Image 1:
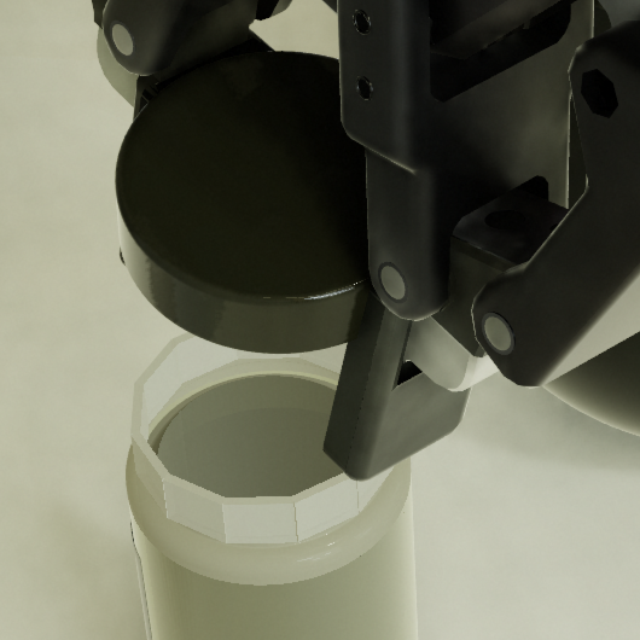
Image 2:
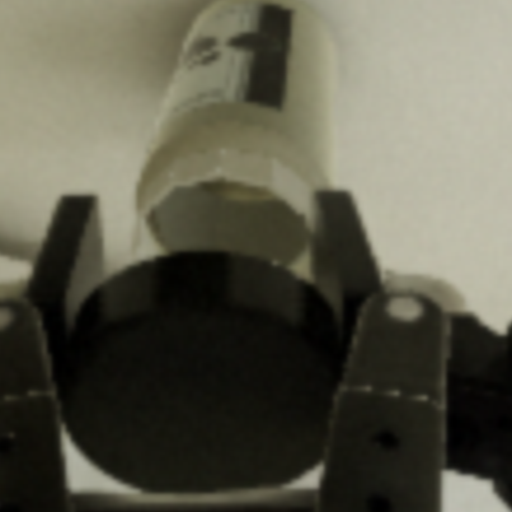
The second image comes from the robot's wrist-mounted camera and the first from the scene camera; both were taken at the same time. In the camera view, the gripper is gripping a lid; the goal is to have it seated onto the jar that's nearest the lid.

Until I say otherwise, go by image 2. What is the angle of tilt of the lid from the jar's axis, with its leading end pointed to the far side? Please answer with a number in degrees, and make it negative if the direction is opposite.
-1

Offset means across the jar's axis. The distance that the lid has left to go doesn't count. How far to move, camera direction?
5.8 mm away from the camera.

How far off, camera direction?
5.8 mm too close to the camera.

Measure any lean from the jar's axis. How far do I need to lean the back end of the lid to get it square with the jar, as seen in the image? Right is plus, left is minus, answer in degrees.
-7°

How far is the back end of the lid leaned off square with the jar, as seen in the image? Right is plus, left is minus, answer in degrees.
7°
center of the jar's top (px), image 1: [261, 405]
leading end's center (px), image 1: [280, 225]
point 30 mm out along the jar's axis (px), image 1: [247, 258]
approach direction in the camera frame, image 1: [0.06, 0.67, 0.74]
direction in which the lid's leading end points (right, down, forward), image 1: [0.01, 0.58, 0.81]
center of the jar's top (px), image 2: [226, 253]
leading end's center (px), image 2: [206, 353]
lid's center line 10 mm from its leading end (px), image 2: [205, 403]
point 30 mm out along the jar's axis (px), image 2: [207, 368]
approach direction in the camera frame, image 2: [0.12, -0.48, 0.87]
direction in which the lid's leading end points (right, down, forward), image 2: [0.00, -0.51, 0.86]
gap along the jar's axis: 32.4 mm
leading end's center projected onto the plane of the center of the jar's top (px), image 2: [227, 230]
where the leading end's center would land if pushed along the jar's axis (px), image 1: [293, 386]

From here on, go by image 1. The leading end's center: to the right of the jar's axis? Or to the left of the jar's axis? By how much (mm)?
right, 4.9 mm

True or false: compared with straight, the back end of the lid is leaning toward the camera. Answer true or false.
true

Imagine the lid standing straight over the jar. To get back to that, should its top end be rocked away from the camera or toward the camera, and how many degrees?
Away from the camera, 7 degrees.
